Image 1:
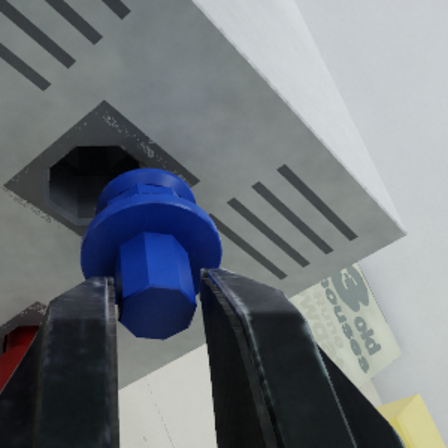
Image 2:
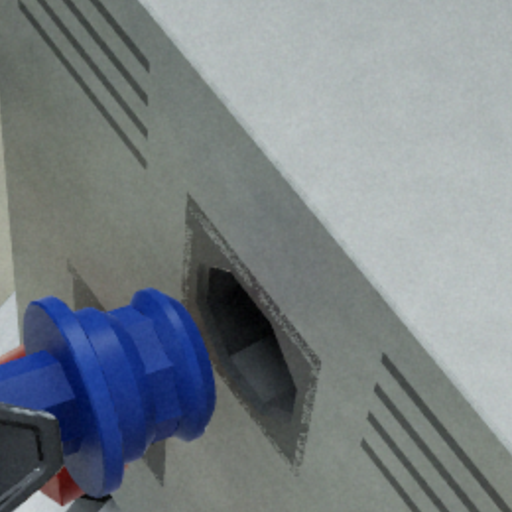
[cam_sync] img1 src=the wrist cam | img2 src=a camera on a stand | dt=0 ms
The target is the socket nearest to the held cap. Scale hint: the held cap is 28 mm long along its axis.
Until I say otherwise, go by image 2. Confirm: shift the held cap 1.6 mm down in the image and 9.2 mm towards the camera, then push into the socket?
Not yet. That move goes the wrong way. Swing the held cap's back end 9° down in the image, pivoting on its leading end. Shift the held cap 1.6 mm down in the image and 9.2 mm away from the camera. Then push it straight in.
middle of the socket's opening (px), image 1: (96, 186)
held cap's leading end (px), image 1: (145, 205)
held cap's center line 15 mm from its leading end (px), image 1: (151, 258)
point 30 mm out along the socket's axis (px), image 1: (105, 309)
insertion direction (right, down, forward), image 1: [-0.07, -0.76, 0.65]
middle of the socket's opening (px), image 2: (246, 342)
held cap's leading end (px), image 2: (187, 358)
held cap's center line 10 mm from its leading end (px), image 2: (107, 385)
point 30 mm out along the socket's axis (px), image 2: (30, 460)
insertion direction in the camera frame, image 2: [0.85, -0.47, 0.25]
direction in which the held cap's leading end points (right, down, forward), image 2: [0.91, -0.32, 0.27]
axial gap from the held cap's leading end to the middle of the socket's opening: 10.4 mm
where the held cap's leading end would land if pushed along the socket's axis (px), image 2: (263, 317)
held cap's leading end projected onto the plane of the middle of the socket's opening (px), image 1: (139, 167)

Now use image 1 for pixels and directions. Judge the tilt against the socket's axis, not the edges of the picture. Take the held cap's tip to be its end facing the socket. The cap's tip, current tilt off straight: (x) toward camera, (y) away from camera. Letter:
y

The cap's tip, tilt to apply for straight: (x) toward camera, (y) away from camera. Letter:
x

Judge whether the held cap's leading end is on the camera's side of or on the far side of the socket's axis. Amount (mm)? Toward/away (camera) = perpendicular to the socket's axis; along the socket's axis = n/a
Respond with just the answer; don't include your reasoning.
3.6 mm to the camera's side
